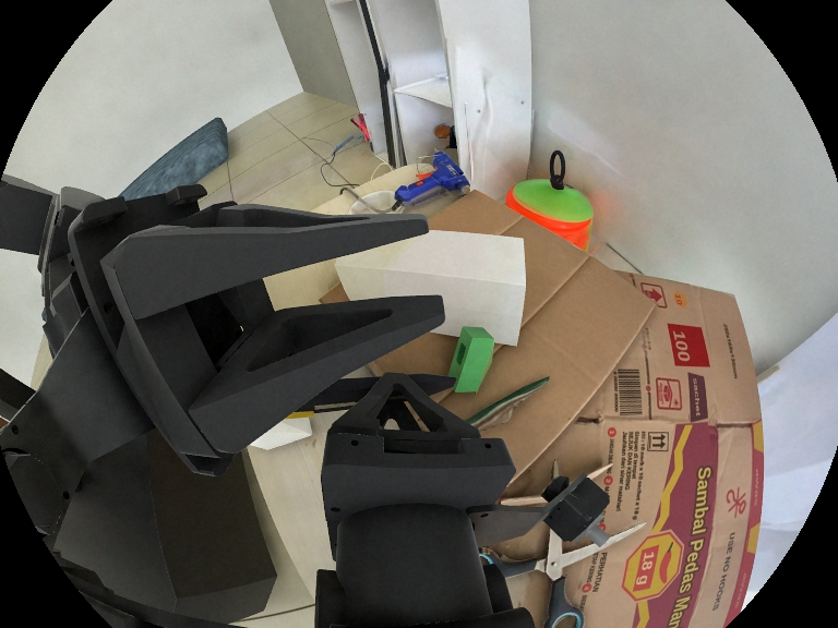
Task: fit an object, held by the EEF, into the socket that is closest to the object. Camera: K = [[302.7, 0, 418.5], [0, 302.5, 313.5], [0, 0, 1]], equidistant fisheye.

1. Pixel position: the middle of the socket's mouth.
(460, 354)
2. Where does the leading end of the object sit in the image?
(455, 381)
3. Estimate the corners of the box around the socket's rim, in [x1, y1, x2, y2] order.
[455, 341, 466, 366]
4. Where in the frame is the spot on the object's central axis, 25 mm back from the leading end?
(423, 386)
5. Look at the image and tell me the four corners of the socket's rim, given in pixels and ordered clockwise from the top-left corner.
(461, 341), (466, 347), (460, 366), (455, 360)
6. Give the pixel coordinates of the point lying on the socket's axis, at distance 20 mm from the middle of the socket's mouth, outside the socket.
(435, 353)
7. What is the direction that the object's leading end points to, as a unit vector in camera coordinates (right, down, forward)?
[0.91, -0.02, 0.40]
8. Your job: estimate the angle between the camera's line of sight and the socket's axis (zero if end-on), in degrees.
62 degrees
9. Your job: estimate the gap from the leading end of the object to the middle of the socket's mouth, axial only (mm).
5 mm
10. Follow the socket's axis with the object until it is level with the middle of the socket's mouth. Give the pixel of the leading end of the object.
(460, 381)
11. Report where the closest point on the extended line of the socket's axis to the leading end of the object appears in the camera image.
(455, 353)
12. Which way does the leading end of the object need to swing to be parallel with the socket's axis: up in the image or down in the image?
Down
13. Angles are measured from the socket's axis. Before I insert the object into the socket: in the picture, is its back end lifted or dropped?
Dropped
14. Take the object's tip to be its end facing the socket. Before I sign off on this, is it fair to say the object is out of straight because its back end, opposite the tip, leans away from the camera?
No
